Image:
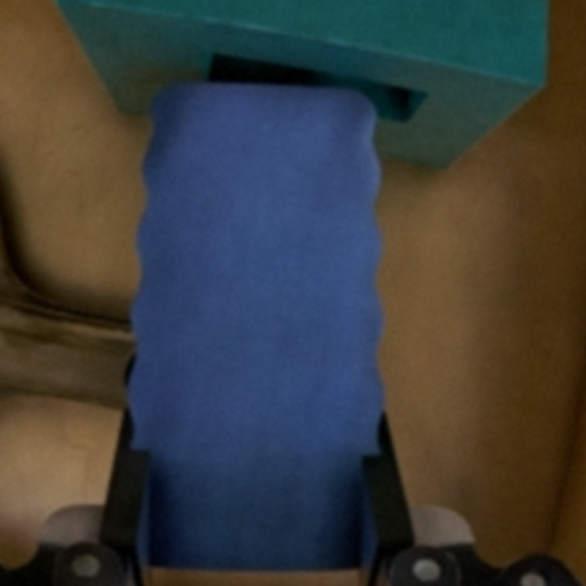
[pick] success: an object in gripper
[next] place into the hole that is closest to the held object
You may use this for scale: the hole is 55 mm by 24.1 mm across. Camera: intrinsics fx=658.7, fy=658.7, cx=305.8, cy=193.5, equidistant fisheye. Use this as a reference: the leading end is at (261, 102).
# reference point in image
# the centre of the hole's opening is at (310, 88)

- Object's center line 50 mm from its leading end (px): (255, 307)
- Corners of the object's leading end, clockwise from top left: (165, 78), (360, 86), (346, 124), (174, 117)
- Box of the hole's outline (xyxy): [199, 50, 429, 123]
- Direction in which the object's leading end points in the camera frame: [0.01, -0.95, 0.31]
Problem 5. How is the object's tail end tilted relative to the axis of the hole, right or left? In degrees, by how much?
Right, 8.3 deg
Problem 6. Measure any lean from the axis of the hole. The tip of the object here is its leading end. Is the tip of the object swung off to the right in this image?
No.
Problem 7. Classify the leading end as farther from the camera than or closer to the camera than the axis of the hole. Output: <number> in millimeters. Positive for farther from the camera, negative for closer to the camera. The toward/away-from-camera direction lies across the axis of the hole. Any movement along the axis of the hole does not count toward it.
-1.3
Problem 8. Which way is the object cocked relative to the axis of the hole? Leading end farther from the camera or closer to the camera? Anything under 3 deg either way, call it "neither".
Farther
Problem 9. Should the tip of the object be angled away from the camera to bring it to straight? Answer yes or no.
no
